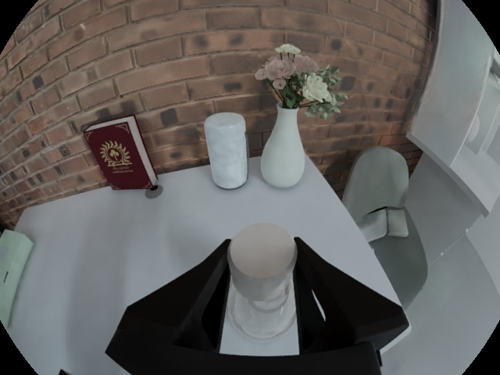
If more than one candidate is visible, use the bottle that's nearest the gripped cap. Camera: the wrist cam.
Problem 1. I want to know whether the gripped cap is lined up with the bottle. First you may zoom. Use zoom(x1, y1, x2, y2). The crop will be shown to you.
zoom(200, 230, 310, 340)
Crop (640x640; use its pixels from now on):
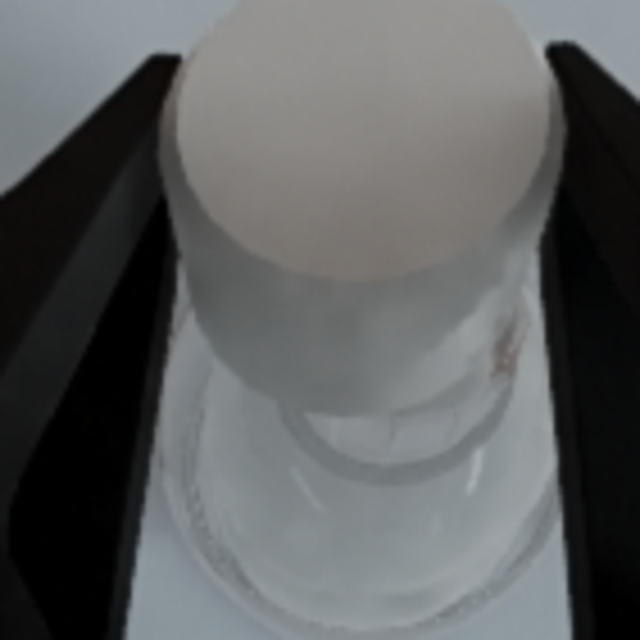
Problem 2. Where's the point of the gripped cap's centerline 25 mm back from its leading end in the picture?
(362, 132)
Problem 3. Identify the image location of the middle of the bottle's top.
(407, 310)
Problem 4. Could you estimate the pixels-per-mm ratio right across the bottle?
7.7
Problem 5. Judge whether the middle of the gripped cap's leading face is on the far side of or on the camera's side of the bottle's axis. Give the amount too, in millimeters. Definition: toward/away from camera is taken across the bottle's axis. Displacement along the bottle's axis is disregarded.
Camera's side, 4 mm
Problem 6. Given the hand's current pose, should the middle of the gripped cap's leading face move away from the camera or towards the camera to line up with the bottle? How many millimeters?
Away, 4 mm
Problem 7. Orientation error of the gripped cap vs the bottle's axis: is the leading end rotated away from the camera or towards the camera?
Towards
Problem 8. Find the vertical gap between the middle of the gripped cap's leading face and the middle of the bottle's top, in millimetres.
30 mm
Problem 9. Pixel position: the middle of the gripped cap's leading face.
(356, 252)
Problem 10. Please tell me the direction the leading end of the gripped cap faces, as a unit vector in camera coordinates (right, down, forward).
[0.03, 0.77, 0.63]
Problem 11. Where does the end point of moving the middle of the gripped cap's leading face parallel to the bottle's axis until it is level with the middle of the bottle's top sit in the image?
(350, 332)
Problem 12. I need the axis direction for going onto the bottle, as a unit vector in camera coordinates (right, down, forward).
[0.02, 0.72, 0.69]
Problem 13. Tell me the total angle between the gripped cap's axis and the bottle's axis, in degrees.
5 degrees
